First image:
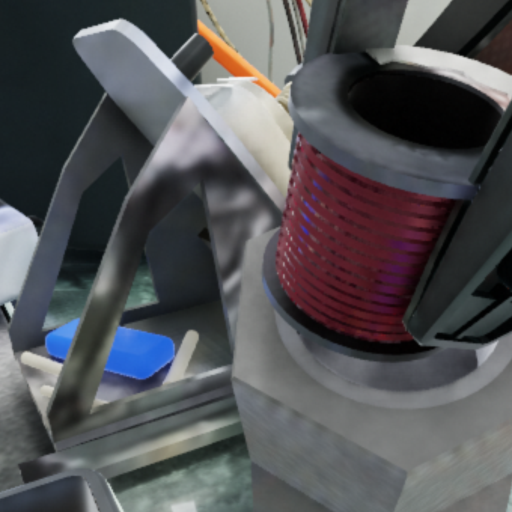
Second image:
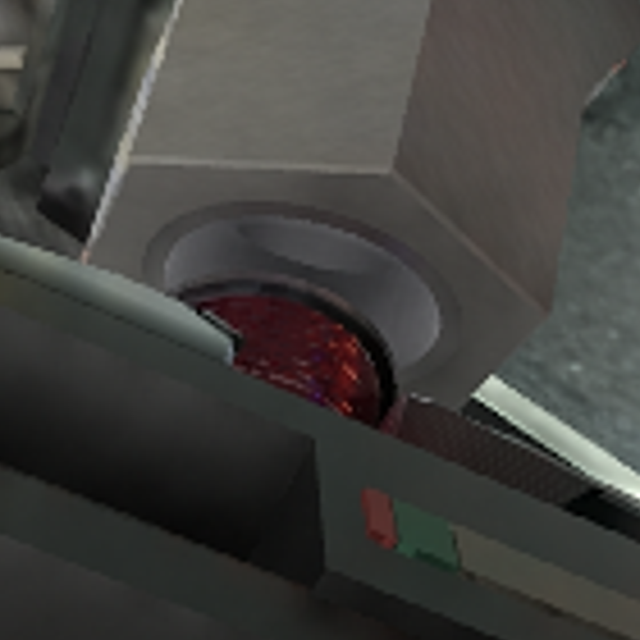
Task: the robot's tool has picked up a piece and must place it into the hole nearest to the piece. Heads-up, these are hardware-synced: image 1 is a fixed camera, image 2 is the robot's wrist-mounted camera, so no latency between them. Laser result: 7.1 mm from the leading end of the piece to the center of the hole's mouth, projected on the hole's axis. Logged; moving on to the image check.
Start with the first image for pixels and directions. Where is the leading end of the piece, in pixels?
[365, 280]
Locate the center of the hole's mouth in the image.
[393, 302]
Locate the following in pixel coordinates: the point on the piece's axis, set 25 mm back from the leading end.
[424, 114]
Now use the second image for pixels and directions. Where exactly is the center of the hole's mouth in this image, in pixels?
[300, 302]
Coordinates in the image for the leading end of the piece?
[264, 370]
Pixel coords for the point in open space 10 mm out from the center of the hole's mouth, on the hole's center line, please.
[281, 376]
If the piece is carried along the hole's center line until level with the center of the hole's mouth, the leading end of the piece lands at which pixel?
[278, 319]
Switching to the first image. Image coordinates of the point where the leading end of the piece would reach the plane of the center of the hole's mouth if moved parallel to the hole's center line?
[362, 310]
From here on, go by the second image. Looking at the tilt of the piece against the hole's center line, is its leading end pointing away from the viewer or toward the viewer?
away
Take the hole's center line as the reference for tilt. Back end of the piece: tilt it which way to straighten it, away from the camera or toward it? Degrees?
Away from the camera, 13°
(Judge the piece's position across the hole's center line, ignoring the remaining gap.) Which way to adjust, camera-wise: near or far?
Near.
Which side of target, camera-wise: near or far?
Far.
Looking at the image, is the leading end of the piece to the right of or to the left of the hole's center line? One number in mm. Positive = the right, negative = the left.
-2.0
